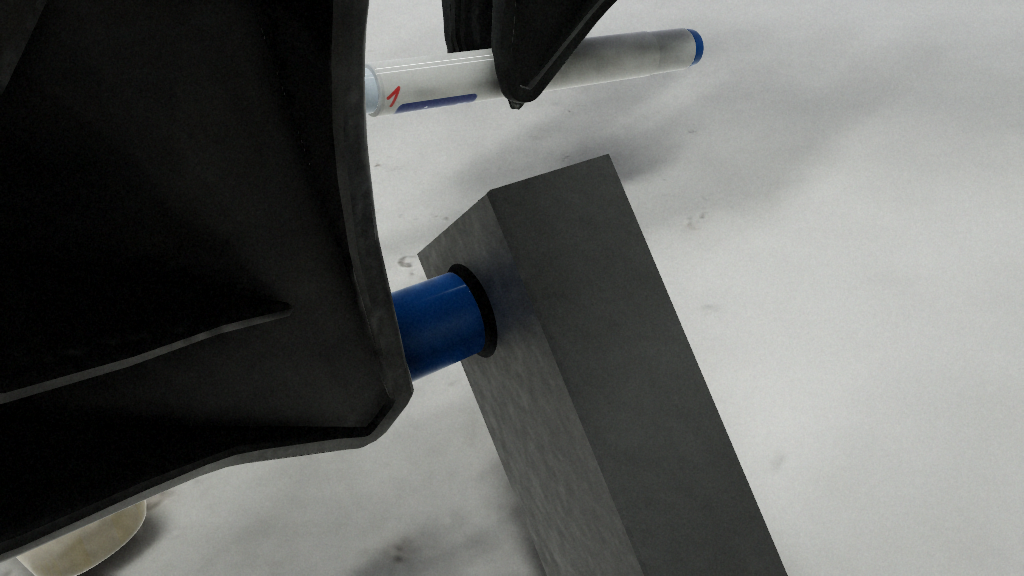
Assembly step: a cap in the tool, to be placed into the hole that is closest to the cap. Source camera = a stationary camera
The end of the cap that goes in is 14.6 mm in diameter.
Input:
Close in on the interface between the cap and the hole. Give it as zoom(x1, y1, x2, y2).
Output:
zoom(370, 170, 590, 390)
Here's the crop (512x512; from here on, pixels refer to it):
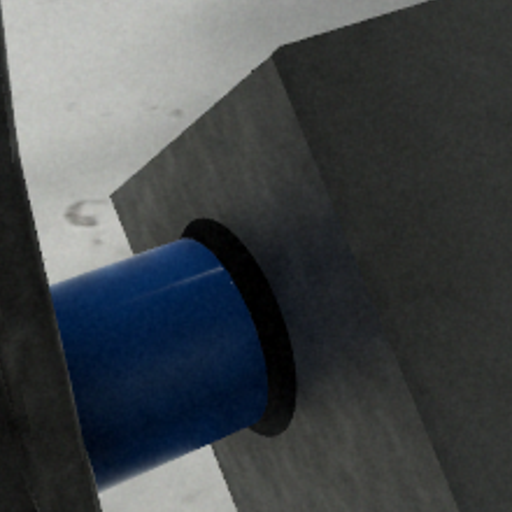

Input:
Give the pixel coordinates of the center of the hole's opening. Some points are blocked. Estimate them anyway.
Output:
(234, 328)

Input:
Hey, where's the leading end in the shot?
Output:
(221, 330)

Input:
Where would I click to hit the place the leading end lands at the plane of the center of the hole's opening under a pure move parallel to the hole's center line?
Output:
(250, 319)

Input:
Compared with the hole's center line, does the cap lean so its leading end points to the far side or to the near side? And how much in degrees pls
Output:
Near side, 4 deg

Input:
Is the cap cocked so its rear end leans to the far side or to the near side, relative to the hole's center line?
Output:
Far side

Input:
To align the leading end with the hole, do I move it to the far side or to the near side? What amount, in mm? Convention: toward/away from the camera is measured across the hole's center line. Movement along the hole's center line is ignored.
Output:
Far side, 3.2 mm

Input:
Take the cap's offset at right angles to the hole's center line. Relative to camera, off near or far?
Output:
Near

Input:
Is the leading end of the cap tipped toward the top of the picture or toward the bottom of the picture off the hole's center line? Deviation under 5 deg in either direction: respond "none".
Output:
none
